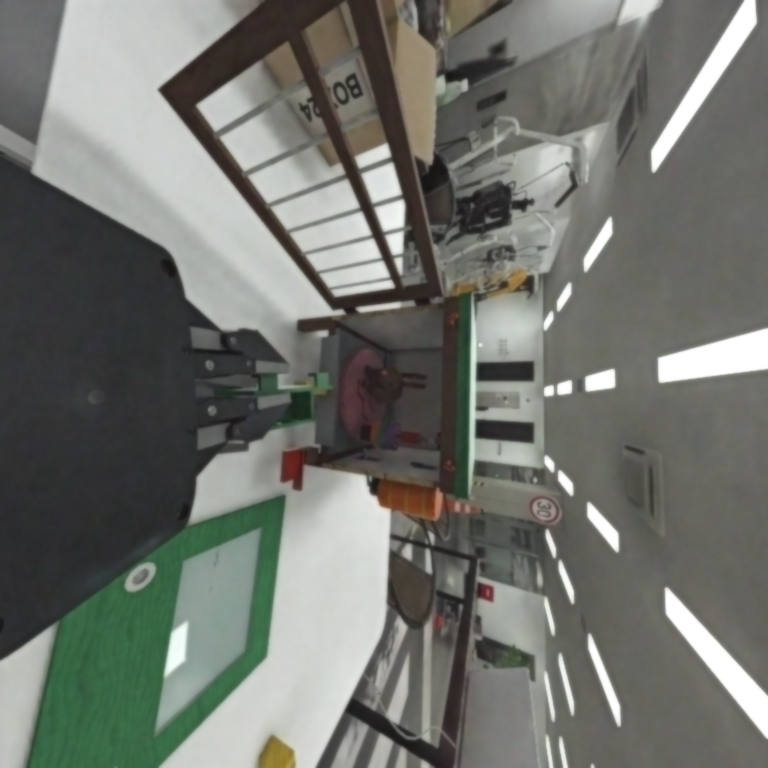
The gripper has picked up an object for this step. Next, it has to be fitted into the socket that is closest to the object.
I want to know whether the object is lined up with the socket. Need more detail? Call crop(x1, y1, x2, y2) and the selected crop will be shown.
crop(70, 290, 420, 640)
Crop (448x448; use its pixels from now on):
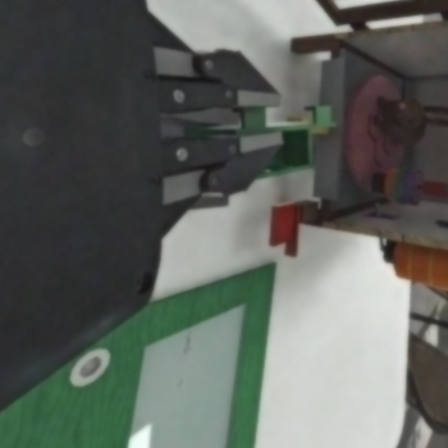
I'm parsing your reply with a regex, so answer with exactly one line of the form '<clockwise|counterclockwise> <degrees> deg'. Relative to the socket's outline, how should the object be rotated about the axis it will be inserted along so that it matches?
clockwise 11 deg
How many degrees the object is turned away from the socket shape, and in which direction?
11° counterclockwise
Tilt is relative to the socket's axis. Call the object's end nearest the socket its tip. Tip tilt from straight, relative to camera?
10° away from the camera.
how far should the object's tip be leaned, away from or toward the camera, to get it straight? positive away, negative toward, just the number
-10°
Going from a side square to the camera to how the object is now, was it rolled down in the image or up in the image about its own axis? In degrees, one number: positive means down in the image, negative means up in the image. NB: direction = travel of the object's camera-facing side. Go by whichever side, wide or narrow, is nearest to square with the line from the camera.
11
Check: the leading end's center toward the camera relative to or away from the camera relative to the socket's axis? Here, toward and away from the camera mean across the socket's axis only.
away
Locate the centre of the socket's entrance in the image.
(162, 146)
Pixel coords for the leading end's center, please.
(240, 149)
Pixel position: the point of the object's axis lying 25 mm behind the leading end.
(264, 150)
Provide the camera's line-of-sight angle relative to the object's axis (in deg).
30 degrees
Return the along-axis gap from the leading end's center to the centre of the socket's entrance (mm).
27.8 mm
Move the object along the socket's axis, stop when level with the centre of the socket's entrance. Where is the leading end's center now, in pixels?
(211, 147)
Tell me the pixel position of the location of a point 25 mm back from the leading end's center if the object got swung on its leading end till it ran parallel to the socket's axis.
(270, 151)
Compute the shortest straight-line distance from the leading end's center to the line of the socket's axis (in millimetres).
30.2 mm
